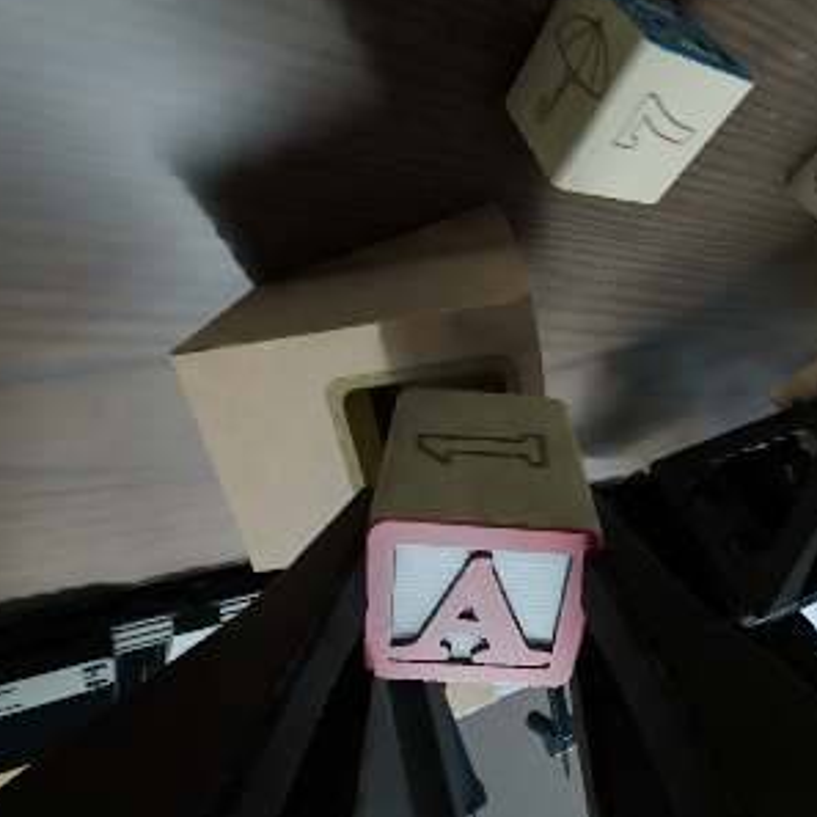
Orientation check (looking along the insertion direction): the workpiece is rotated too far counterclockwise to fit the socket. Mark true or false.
False
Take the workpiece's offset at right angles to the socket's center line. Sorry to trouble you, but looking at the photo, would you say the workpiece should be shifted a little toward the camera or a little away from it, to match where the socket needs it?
away
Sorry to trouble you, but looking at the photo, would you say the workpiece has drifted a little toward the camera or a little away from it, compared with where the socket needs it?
toward
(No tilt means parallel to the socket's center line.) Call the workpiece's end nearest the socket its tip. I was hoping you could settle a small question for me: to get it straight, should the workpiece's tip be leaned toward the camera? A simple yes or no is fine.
No
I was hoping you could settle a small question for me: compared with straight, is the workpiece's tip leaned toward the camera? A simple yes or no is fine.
Yes
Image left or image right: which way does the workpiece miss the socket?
Image right
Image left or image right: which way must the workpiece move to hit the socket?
Image left
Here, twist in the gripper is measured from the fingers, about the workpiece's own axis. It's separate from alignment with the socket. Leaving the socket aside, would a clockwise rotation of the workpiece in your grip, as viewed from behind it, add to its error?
Yes
